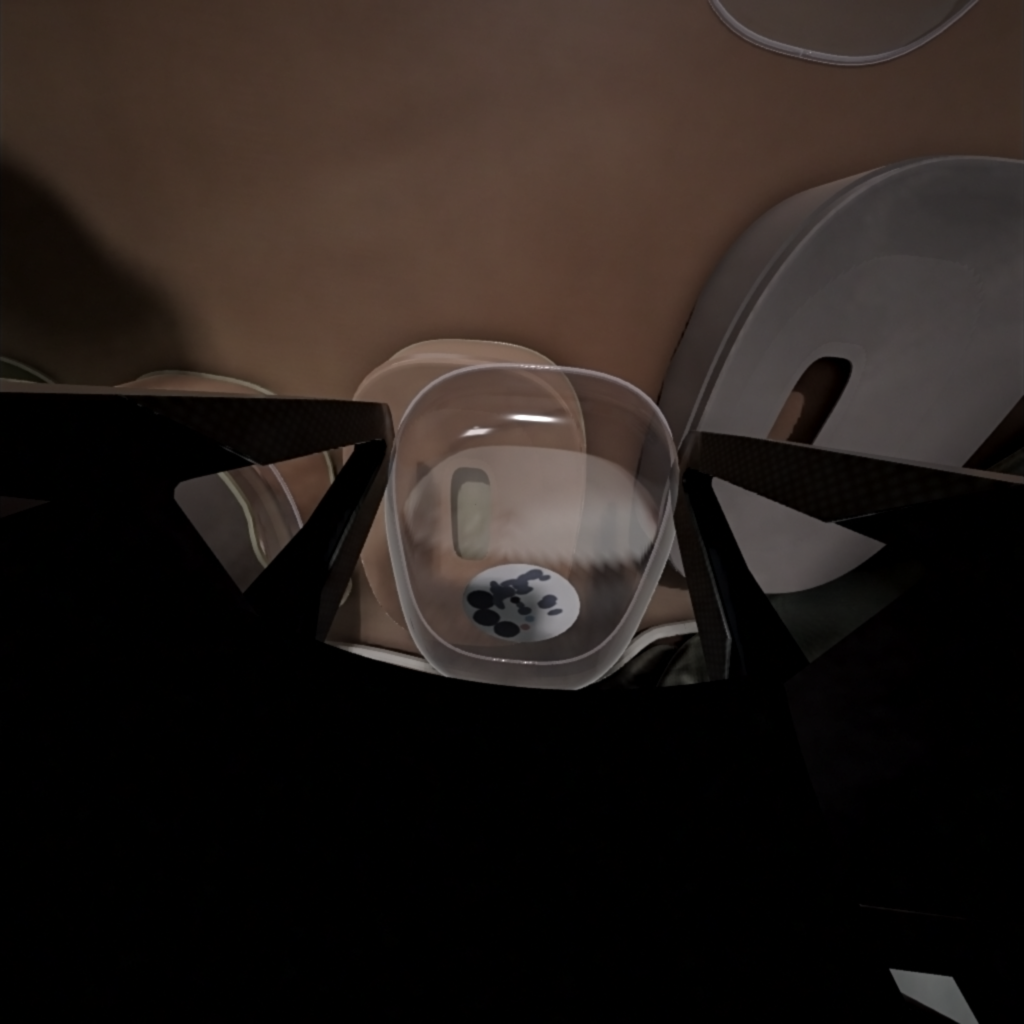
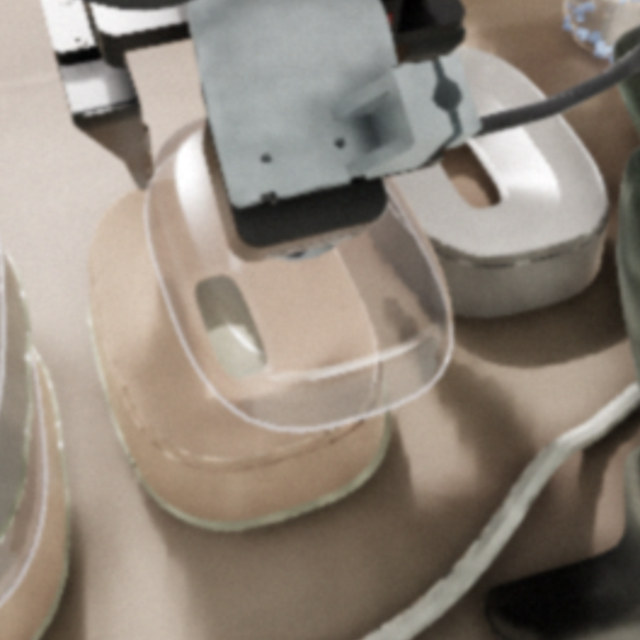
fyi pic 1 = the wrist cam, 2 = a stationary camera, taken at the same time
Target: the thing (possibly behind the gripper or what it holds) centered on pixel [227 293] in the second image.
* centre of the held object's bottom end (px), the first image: (522, 559)
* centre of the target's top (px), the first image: (463, 540)
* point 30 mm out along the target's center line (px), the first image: (447, 594)
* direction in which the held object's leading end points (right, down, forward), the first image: [0.07, -0.57, 0.82]
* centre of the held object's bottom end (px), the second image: (291, 258)
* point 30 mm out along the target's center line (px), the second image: (223, 236)
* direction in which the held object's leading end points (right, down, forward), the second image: [-0.02, 0.66, 0.75]
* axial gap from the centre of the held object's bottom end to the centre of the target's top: 9.6 mm
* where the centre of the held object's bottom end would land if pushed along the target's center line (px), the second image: (291, 275)
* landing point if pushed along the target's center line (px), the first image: (523, 544)
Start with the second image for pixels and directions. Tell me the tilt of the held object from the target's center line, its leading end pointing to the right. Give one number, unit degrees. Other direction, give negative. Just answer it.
-1
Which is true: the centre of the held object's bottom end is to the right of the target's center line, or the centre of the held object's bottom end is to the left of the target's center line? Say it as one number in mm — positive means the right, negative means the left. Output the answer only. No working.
23.3
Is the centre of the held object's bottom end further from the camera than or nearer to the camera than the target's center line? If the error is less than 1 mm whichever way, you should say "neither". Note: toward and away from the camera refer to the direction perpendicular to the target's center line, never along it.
further
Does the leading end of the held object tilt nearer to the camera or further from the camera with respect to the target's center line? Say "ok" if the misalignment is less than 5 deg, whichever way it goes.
ok
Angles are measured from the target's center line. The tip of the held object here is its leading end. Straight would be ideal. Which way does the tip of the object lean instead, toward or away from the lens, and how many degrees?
Away from the lens, 4°
